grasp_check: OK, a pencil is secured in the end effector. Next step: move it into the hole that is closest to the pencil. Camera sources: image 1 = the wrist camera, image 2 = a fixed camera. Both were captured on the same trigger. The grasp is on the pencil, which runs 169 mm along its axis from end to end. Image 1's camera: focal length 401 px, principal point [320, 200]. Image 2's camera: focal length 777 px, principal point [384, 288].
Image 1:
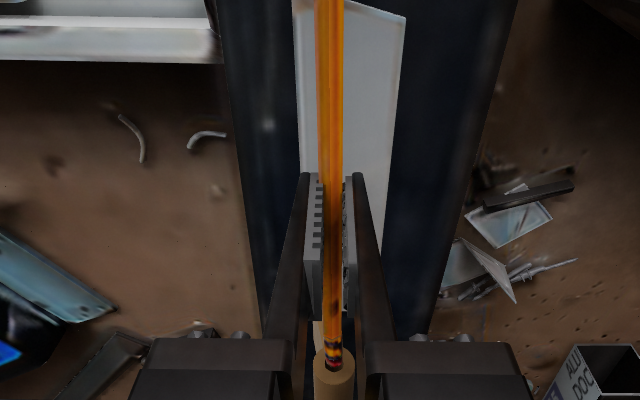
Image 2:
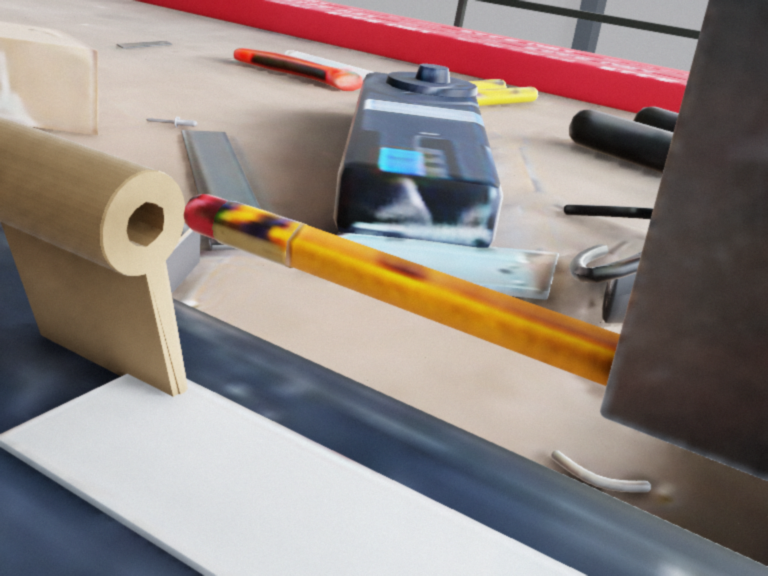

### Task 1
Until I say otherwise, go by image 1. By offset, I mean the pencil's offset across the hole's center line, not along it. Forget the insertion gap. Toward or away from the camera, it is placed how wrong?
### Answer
Too much toward the camera
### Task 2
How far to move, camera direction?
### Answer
6.3 mm away from the camera.
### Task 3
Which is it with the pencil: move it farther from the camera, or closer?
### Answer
Move it farther from the camera, 6.3 mm.
